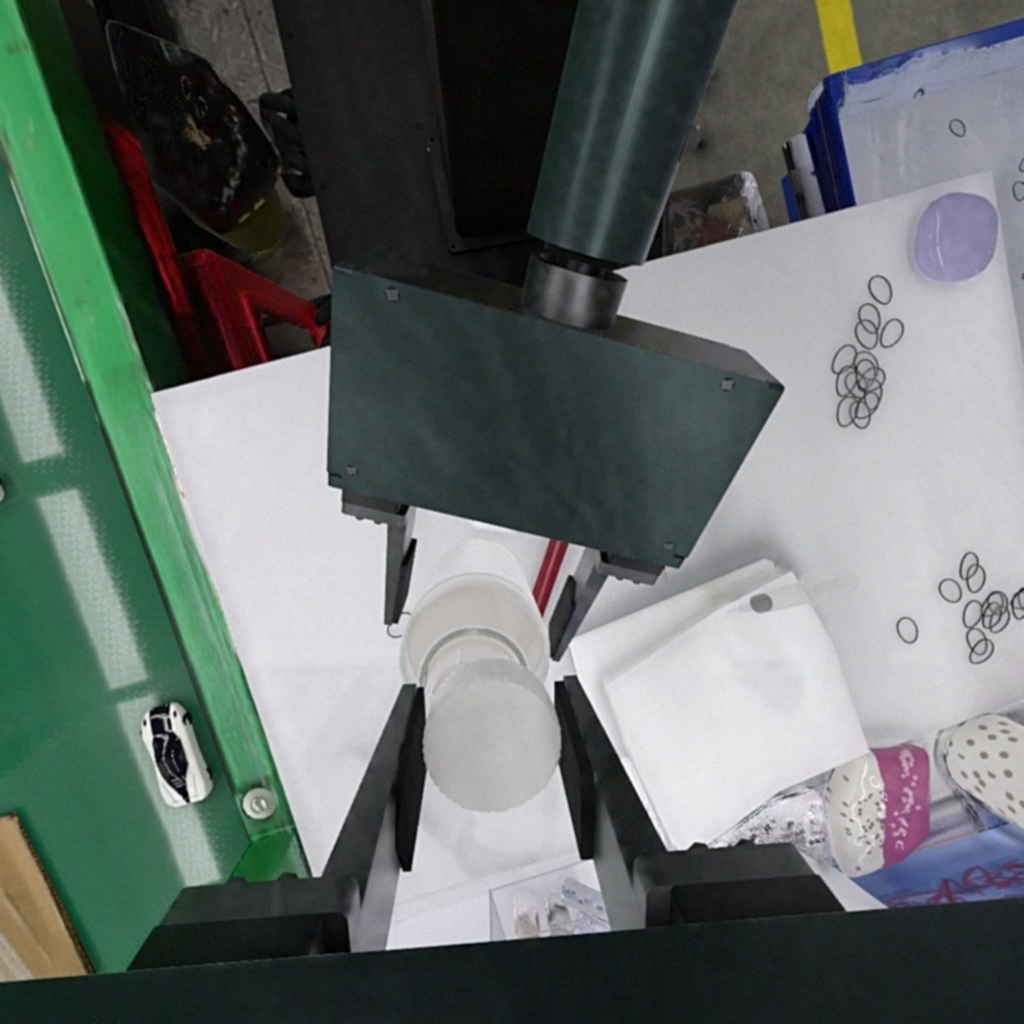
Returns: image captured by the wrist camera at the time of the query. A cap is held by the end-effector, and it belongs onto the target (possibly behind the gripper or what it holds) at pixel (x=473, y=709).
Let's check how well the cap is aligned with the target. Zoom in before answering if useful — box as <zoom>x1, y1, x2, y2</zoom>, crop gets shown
<zoom>340, 560, 600, 820</zoom>
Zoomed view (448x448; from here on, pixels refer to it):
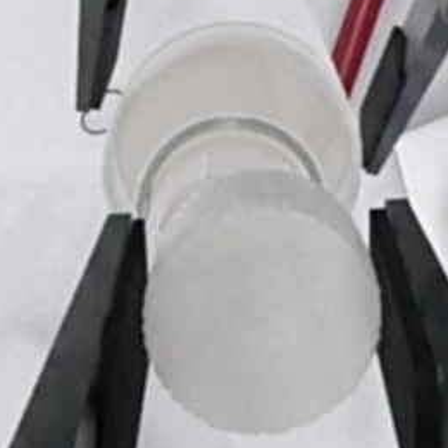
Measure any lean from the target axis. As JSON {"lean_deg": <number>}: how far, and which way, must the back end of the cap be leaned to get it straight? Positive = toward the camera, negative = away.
{"lean_deg": -5}
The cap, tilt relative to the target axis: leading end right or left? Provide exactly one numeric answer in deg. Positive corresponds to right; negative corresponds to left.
0
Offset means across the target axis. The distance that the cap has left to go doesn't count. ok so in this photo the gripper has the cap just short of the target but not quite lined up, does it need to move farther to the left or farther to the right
farther to the left
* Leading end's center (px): [261, 272]
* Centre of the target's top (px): [230, 257]
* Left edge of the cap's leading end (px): [154, 276]
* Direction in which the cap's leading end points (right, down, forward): [-0.06, 0.00, 1.00]
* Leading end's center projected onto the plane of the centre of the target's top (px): [260, 256]
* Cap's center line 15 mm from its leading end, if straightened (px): [263, 318]
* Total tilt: 5°
